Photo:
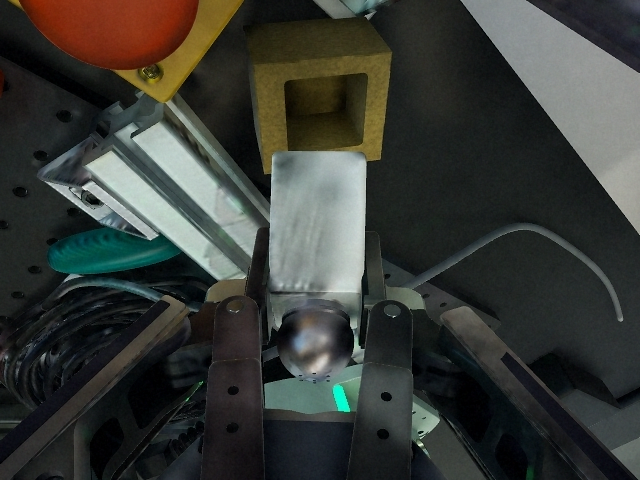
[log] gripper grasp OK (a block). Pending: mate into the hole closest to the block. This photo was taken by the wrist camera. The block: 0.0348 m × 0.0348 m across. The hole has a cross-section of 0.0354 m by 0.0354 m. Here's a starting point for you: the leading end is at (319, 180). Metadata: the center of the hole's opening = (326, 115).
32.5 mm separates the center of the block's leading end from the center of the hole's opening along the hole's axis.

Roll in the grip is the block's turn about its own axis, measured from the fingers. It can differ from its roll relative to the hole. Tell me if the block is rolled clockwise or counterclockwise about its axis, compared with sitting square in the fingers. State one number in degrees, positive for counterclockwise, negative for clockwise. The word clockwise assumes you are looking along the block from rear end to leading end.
1.2

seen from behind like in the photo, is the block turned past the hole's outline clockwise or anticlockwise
anticlockwise

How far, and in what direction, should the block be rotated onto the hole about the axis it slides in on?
1.5 degrees clockwise

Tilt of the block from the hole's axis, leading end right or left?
Right

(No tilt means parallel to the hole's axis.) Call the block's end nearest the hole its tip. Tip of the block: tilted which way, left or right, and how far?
15.8° to the right

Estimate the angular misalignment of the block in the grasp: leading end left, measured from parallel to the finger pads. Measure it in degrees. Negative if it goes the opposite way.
0.5

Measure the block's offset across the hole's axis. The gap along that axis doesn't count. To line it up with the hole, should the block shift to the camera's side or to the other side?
the camera's side

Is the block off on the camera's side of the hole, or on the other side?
the other side

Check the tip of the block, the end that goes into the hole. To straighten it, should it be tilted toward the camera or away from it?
Away from it

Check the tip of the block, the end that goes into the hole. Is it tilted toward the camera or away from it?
Toward the camera
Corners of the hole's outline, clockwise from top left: (283, 80), (368, 72), (362, 145), (288, 154)
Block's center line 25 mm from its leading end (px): (318, 232)
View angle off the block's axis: 49.3°
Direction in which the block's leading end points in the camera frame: [0.02, -0.83, 0.55]
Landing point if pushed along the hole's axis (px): (304, 136)
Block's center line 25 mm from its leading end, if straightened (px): (334, 222)
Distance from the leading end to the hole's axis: 0.0136 m
